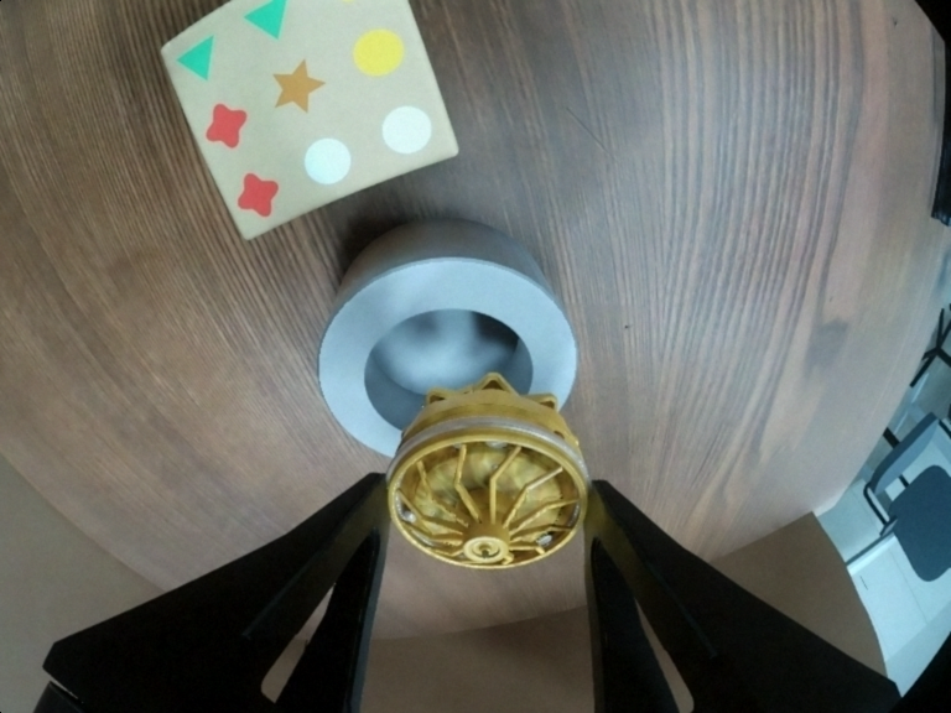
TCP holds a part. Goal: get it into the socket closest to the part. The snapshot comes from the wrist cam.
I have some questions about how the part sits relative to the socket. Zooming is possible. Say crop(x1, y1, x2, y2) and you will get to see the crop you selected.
crop(260, 120, 730, 590)
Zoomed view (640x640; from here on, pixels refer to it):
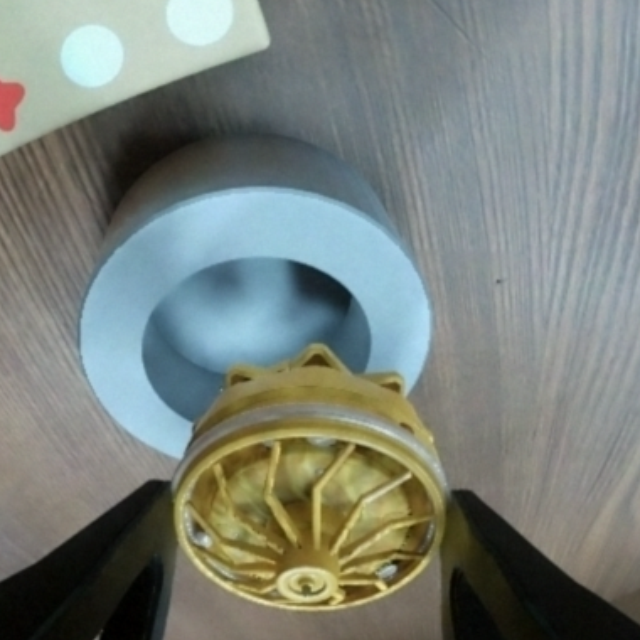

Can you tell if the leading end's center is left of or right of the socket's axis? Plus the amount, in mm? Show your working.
Leading end at [311, 447], socket at [257, 358]
Gap along the axis ≈ 19.9 mm
Pushed straight in, it lands at [300, 383]
Its miss has a component of 39.2 px right
Scale that way ≈ 4.35 px/mm
Offset = 39.2 / 4.35 = 9.0 mm
=> right, 9.0 mm

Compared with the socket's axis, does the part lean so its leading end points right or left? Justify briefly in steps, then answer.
Leading end at [311, 447]
30 mm back along its center line: [307, 557]
If it were straight, that would be at [334, 573]
The difference has a component of 24.8 px left
At about 5.83 px/mm, that's 24.8 / 5.83 = 4.3 mm
Its back end leans asin(4.3 / 30) = 8° that way, so its leading end points right
=> right

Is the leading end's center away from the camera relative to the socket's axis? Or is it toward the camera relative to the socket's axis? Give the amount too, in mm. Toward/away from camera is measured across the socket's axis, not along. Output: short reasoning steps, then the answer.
Leading end at [311, 447], socket at [257, 358]
Gap along the axis ≈ 19.9 mm
Pushed straight in, it lands at [300, 383]
Its miss has a component of 30.7 px away from the camera
Scale that way ≈ 3.24 px/mm
Offset = 30.7 / 3.24 = 9.5 mm
=> away, 9.5 mm

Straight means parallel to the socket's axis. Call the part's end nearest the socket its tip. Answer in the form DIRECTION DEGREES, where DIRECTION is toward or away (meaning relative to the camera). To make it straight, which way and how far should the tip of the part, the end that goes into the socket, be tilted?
toward 11

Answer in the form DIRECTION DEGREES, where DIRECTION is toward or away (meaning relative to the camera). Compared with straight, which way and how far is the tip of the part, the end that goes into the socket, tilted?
away 11
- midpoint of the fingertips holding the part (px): [309, 515]
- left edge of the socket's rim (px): [144, 372]
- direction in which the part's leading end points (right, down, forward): [0.05, -0.44, 0.89]
